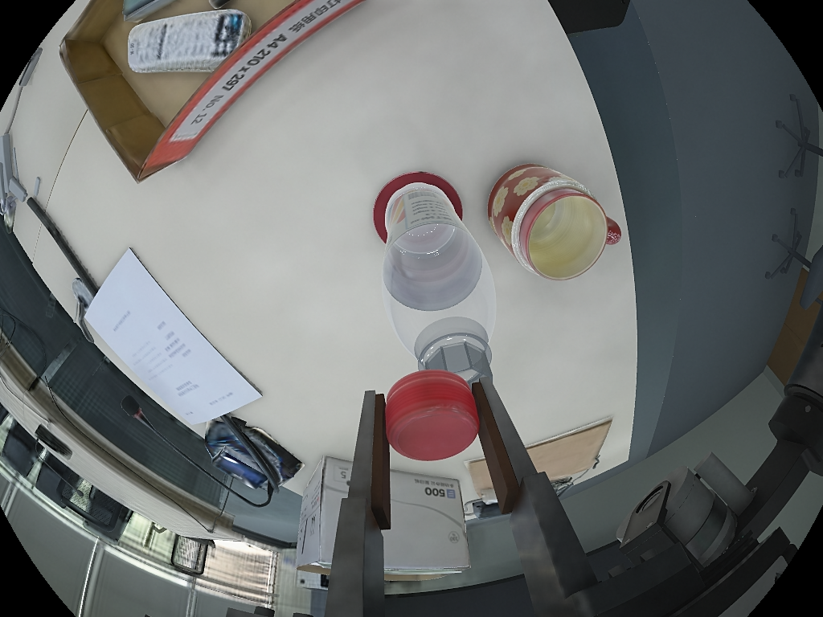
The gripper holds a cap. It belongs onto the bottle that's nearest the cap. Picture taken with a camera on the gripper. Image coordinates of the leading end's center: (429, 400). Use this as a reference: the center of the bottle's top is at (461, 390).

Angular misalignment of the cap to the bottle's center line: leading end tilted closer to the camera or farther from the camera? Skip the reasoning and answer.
farther

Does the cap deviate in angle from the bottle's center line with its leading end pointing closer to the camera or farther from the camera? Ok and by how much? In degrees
farther, 6°

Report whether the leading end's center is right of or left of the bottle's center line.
left

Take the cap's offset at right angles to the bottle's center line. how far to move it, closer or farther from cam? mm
farther, 3.7 mm

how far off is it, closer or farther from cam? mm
closer, 3.7 mm

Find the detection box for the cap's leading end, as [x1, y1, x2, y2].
[386, 368, 471, 427]

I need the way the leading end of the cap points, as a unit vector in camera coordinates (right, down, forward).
[-0.06, -0.48, 0.87]

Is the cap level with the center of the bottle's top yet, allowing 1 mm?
no

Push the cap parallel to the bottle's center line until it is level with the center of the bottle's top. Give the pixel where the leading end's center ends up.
(427, 390)
